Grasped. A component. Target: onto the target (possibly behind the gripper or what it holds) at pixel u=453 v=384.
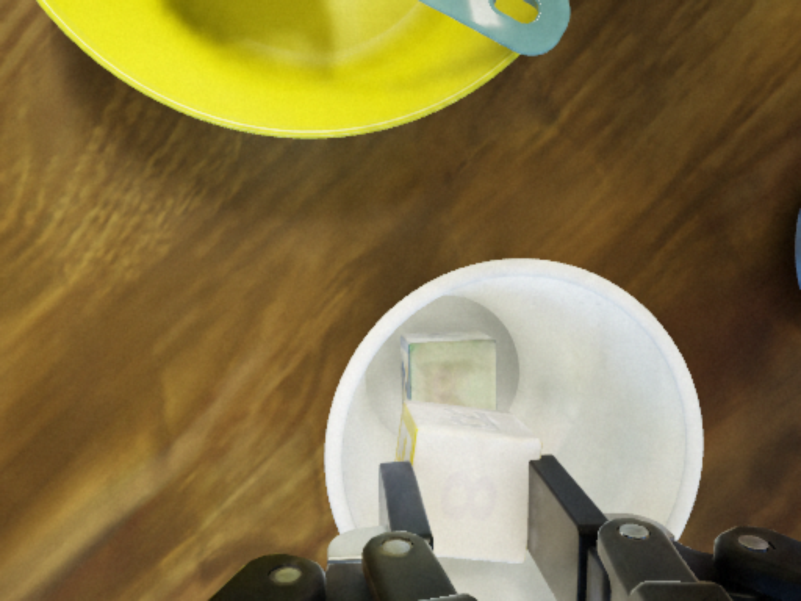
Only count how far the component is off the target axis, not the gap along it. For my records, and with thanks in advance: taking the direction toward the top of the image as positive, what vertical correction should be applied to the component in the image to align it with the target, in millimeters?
+9 mm
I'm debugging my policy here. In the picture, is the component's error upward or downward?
Downward
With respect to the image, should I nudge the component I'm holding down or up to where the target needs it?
up
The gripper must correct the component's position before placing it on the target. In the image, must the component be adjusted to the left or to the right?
To the right
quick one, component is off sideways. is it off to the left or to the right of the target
to the left
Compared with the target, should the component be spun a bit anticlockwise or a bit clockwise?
anticlockwise
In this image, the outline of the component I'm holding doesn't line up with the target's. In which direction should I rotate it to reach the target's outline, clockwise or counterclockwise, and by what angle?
Counterclockwise, 9.4°.
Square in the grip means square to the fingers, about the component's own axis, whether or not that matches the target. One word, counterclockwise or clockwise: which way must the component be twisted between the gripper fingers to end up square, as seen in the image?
counterclockwise
